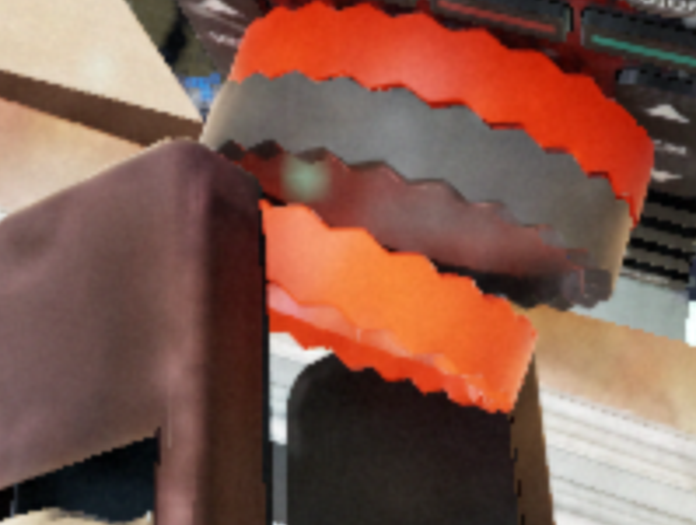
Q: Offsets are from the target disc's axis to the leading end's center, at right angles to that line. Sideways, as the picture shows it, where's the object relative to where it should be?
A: Too far left

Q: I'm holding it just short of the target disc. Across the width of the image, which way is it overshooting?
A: To the left.

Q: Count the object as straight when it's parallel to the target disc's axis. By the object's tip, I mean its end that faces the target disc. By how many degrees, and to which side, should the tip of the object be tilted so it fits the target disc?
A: 4° to the left

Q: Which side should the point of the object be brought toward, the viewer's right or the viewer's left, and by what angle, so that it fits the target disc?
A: The viewer's left, 4°

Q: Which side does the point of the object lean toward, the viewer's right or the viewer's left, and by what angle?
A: The viewer's right, 4°

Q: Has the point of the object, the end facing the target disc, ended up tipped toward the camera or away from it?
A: Toward the camera

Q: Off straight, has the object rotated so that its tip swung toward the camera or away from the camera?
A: Toward the camera
